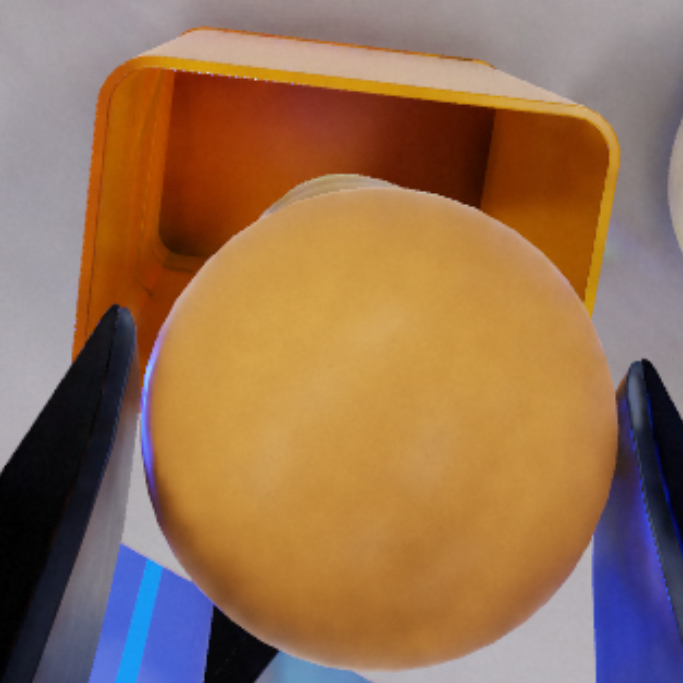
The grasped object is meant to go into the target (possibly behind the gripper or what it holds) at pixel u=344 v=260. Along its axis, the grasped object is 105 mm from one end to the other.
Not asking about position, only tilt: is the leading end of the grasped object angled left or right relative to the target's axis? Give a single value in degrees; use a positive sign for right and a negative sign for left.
-0.2
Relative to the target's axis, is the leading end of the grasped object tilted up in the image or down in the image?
Down
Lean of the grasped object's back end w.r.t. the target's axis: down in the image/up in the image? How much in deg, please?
Up, 2.9°
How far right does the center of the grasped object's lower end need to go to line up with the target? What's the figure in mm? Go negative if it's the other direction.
0.3
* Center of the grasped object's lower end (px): (343, 265)
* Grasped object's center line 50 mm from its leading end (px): (360, 338)
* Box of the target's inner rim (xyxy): [79, 60, 614, 443]
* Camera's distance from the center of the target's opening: 19.8 cm
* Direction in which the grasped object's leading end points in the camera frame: [-0.07, -0.15, 0.99]
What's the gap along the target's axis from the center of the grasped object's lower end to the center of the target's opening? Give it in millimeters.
Can't tell exactly when looking along the axis: about 0 to 10 mm. A side view would settle it.
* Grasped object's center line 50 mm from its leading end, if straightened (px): (359, 358)
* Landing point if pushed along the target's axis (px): (343, 262)
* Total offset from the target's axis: 0.4 mm
